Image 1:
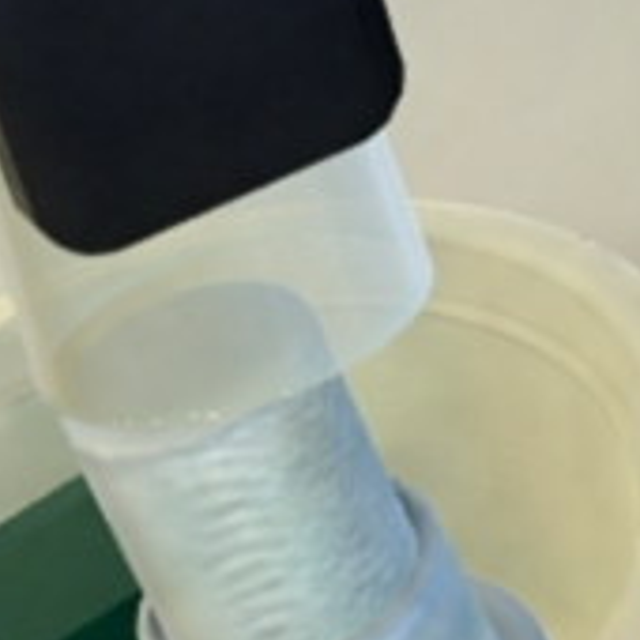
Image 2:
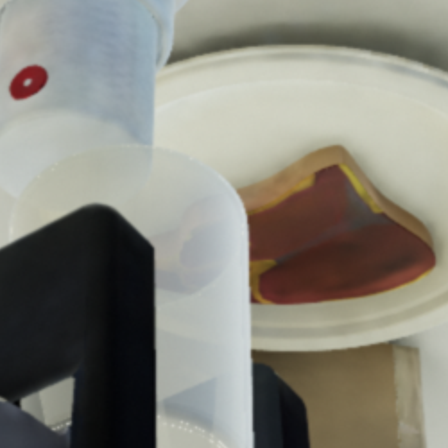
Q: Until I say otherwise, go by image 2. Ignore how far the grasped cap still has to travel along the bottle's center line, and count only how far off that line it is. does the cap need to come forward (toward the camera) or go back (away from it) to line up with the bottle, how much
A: forward, 4 mm
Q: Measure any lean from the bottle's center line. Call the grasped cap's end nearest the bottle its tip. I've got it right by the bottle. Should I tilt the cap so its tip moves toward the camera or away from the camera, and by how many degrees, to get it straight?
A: Tip toward the camera, 10°
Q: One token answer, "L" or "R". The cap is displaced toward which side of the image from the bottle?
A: R
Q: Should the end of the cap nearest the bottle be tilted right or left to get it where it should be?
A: right
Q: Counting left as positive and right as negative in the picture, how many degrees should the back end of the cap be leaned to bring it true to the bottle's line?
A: 3°
